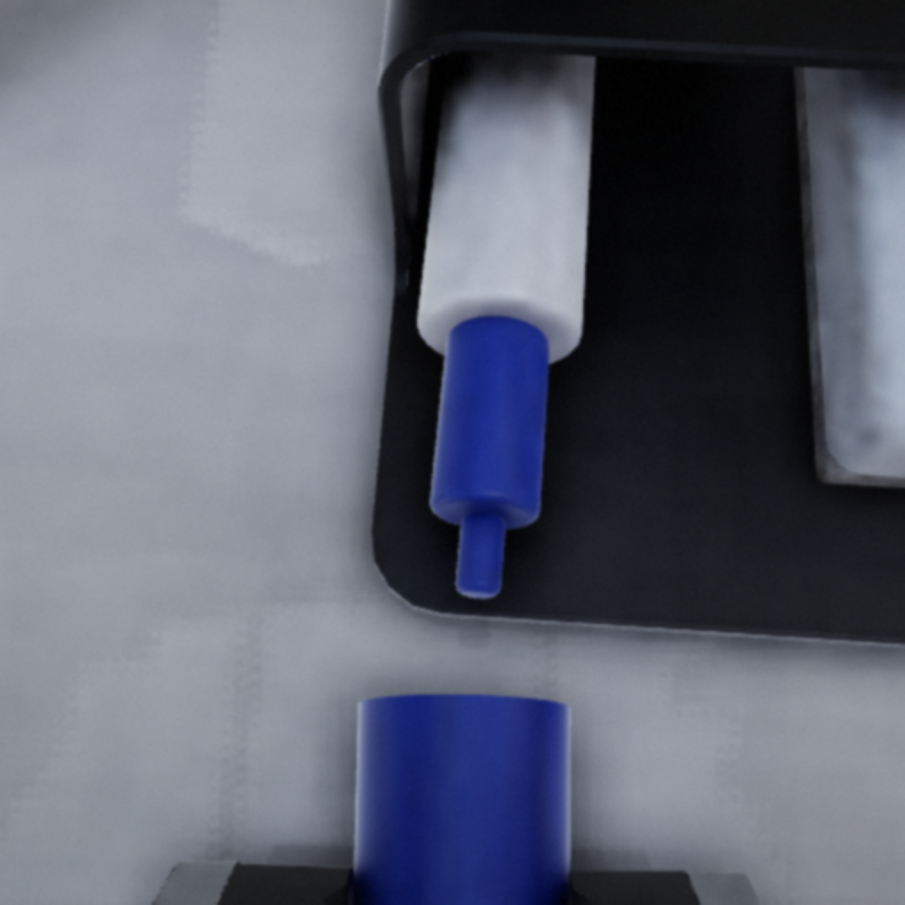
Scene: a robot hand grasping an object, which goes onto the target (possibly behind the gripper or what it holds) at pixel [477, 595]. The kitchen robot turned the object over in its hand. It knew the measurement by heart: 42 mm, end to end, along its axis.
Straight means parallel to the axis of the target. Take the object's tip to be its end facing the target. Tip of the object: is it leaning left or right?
Left.

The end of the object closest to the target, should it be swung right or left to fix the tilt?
It should be swung right.

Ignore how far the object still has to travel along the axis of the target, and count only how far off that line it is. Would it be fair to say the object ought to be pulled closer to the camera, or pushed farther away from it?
pushed

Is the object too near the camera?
Yes
